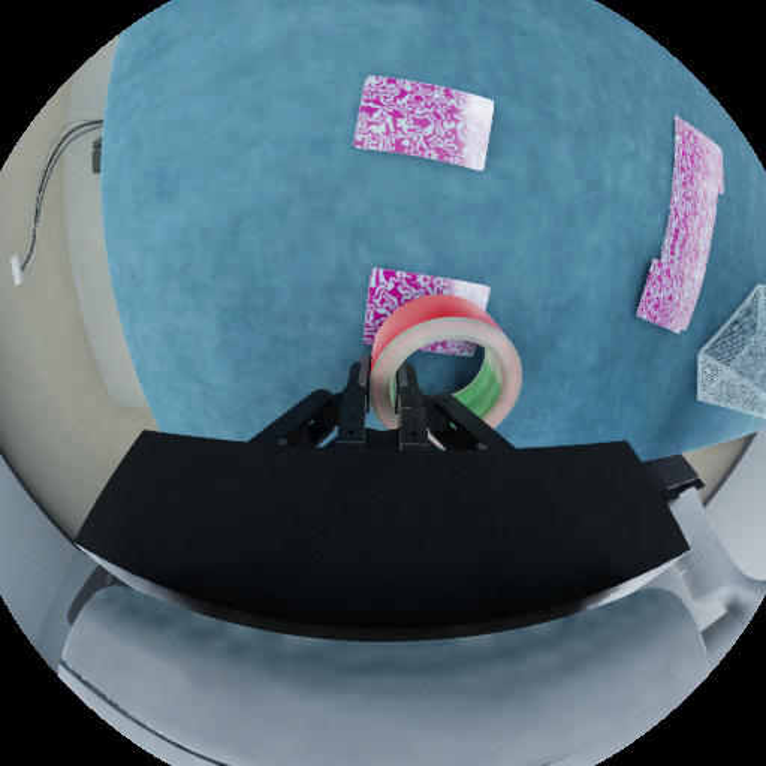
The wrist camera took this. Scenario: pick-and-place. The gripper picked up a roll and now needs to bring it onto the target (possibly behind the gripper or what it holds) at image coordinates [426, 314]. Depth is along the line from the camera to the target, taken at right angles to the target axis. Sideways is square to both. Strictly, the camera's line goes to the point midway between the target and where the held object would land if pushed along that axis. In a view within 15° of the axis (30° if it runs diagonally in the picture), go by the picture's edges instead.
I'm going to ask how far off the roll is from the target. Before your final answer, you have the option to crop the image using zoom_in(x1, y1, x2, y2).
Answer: zoom_in(280, 180, 540, 440)
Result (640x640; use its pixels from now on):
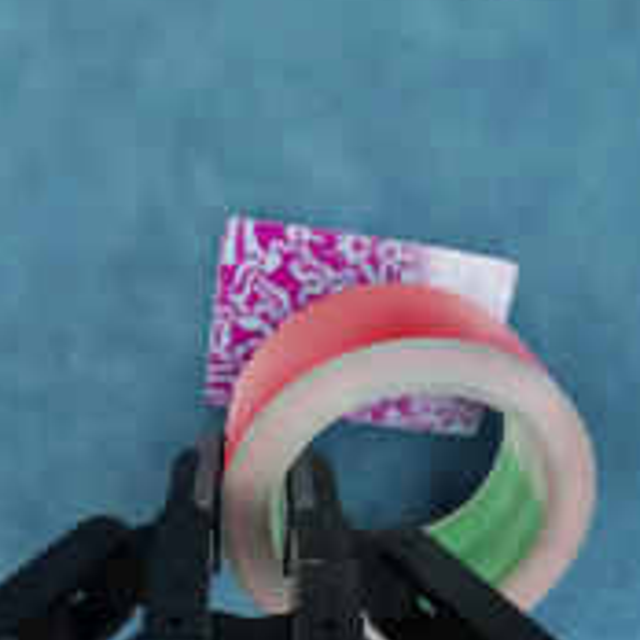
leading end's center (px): (389, 438)
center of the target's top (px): (361, 332)
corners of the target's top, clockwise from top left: (224, 219), (518, 264), (476, 435), (205, 403)
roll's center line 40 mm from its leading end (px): (411, 512)
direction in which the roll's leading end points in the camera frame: [0.01, -0.55, 0.84]
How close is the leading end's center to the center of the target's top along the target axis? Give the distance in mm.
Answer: Unclear at this size: probably 0 to 19 mm. A closer look would settle it.
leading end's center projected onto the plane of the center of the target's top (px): (386, 429)
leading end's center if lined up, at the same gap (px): (364, 340)
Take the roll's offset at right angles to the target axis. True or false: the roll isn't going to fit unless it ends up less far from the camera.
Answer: True
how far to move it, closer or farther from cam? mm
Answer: closer, 33.0 mm
